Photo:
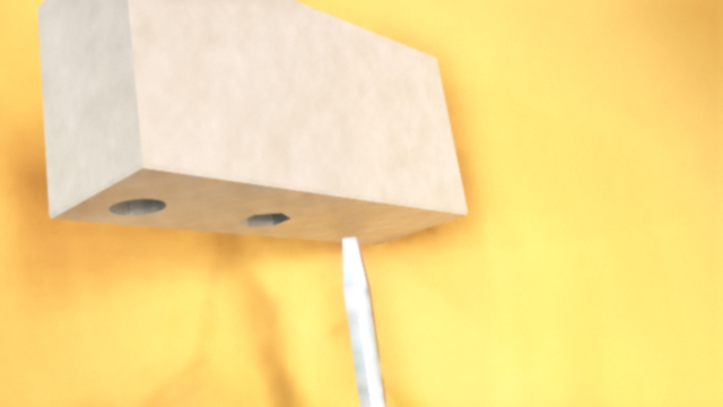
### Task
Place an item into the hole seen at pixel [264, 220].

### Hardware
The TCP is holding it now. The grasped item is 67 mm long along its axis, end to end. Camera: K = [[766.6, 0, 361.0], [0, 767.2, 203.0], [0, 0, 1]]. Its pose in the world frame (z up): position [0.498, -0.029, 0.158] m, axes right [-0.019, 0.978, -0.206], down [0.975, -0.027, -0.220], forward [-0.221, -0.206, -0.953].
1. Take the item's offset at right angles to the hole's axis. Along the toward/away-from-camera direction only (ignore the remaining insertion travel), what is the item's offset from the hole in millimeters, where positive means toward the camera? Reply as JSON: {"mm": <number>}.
{"mm": 4.2}
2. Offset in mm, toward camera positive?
4.2 mm
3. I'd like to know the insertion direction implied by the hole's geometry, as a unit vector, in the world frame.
[-0.98, -0.18, 0.00]
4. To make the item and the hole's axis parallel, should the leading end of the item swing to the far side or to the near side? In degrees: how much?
12° to the far side
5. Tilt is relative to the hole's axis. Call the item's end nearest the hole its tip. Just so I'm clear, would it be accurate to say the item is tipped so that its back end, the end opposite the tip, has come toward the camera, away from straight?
No
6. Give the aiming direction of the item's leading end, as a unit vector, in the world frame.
[-0.97, -0.12, 0.20]
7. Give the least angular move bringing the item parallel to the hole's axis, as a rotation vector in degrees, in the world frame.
[2, -11, 3]
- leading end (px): [349, 237]
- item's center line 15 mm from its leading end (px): [363, 334]
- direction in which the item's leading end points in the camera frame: [-0.14, -0.99, 0.05]
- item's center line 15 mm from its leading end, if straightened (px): [365, 334]
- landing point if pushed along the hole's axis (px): [344, 201]
